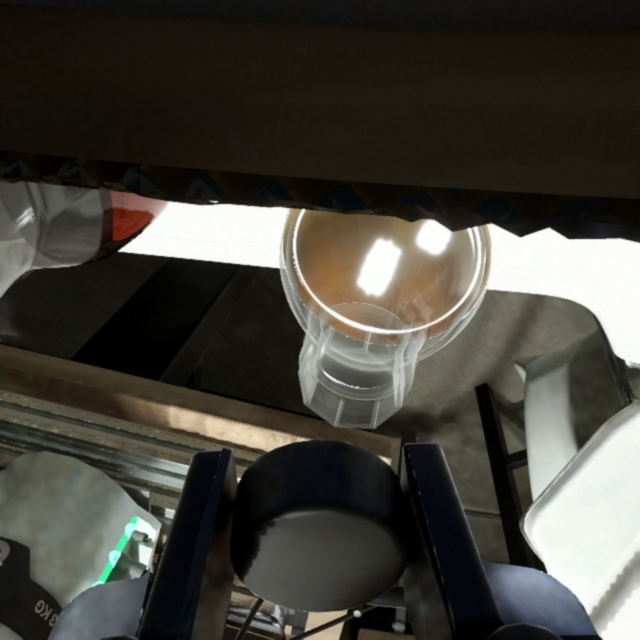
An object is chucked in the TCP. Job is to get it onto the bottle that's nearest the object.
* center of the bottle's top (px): (349, 390)
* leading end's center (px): (319, 499)
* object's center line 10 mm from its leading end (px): (319, 547)
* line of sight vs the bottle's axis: 40 degrees
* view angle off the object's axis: 50 degrees
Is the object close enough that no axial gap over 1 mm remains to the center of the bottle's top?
no
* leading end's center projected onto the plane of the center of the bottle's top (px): (347, 388)
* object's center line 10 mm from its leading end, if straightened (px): (307, 546)
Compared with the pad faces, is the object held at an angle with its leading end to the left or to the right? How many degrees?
1 degree right
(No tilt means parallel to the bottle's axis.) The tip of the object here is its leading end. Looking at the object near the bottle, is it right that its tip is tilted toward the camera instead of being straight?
No
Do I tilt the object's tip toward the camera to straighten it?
Yes.
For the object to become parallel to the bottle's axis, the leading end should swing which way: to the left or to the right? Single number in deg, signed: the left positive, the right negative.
-11
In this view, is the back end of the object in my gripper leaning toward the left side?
No
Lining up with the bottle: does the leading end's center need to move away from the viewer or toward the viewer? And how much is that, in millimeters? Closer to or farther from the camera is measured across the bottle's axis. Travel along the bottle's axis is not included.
0.3 mm away
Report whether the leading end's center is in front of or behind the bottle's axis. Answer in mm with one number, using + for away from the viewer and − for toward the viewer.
-0.3
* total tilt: 12 degrees
